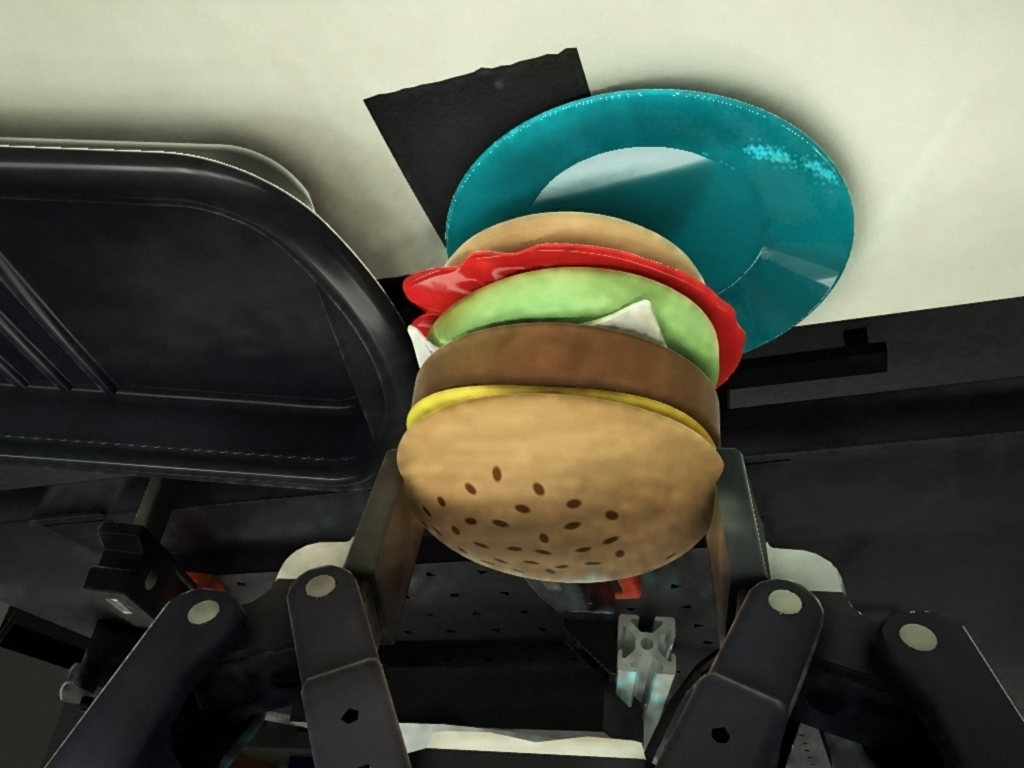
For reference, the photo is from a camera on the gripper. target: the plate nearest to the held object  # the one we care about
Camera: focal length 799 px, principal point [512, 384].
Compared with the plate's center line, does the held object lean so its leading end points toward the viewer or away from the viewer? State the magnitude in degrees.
Toward, 4.7 deg
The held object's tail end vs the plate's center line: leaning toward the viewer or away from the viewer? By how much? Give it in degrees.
Away, 4.7 deg
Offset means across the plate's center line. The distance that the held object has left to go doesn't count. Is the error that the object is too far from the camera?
No
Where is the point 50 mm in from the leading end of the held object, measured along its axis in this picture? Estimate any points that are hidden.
[558, 480]
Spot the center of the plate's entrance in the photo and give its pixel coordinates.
[642, 258]
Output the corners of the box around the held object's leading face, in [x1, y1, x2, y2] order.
[452, 206, 696, 350]
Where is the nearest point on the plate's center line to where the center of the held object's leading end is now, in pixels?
[642, 295]
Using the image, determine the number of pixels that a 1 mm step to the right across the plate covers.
4.0
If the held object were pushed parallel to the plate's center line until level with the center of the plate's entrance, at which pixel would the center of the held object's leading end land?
[574, 251]
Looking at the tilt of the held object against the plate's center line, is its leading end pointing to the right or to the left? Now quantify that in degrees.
Right, 0.2 deg
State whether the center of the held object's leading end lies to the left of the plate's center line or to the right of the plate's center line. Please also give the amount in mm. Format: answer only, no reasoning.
Left, 17.1 mm
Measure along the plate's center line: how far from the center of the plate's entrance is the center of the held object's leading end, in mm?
12.0 mm
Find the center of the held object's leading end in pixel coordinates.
[571, 288]
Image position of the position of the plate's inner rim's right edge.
[837, 262]
